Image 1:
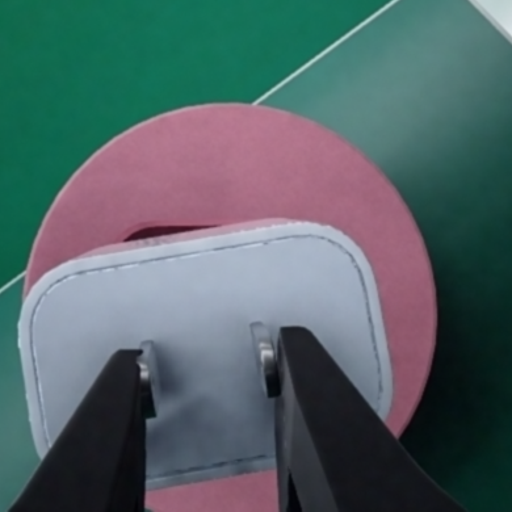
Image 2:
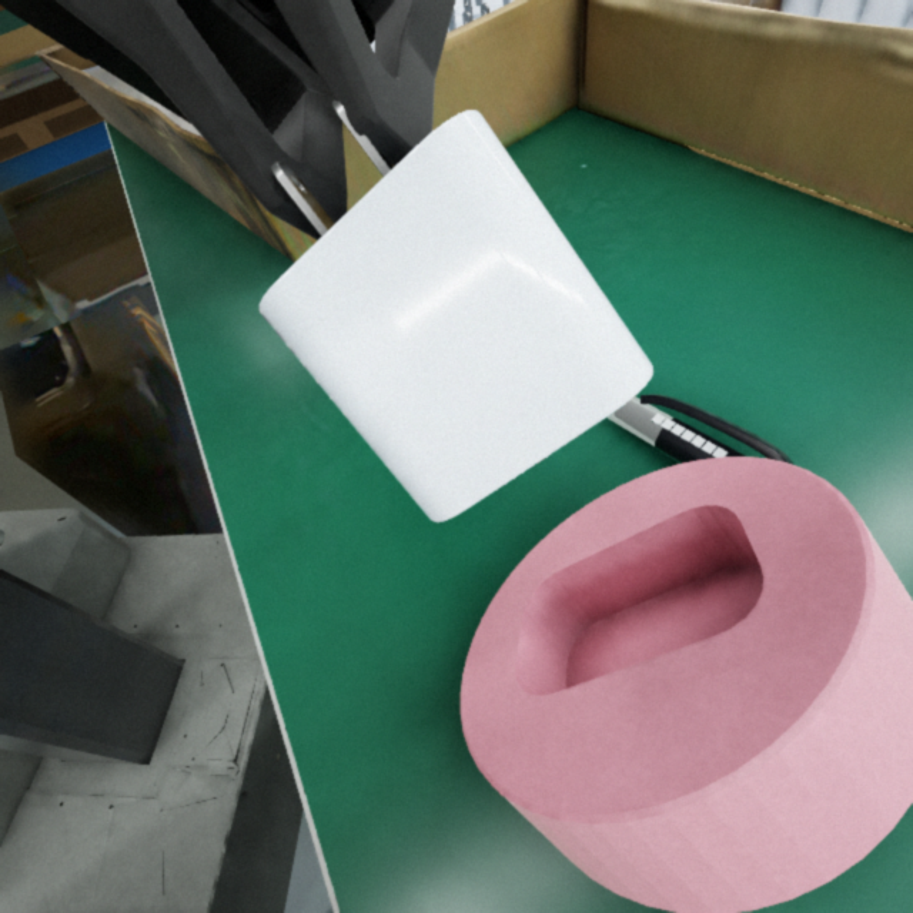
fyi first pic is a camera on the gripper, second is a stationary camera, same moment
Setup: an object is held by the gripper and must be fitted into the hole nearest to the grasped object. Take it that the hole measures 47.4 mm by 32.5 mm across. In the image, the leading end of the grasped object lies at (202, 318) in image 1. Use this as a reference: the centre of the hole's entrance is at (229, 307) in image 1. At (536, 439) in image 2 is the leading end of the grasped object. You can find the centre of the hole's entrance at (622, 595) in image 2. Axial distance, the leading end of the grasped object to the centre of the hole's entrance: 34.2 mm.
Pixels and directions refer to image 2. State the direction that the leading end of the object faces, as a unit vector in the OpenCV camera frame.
[0.61, 0.77, 0.17]
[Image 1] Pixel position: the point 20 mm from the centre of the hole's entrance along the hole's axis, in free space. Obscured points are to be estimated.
(233, 308)
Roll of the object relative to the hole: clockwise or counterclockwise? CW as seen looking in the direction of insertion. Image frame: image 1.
counterclockwise
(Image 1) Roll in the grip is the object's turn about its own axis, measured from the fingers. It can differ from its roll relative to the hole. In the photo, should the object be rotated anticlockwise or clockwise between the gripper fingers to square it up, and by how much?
It should be rotated 9° clockwise between the fingers.
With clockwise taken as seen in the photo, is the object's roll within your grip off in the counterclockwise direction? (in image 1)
Yes
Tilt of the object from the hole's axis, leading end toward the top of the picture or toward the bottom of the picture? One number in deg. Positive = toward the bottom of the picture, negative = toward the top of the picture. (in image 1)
-5
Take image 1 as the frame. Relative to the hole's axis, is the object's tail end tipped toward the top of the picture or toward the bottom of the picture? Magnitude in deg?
5° down
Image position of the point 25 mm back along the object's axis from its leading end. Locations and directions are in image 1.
(204, 339)
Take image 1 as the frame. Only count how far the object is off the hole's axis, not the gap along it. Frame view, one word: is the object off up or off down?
down
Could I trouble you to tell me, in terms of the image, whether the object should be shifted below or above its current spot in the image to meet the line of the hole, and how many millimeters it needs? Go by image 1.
Above, 1 mm
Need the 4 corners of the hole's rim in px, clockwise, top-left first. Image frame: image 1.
(103, 221), (352, 217), (360, 395), (102, 399)
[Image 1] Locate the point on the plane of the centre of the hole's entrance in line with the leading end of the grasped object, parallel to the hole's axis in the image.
(201, 314)
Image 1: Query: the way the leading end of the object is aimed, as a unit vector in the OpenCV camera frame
[-0.01, 0.11, 0.99]
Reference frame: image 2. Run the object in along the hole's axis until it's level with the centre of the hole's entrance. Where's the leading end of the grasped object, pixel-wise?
(648, 580)
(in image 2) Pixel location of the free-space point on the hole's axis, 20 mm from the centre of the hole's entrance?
(559, 519)
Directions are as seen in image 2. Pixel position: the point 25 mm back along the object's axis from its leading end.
(444, 317)
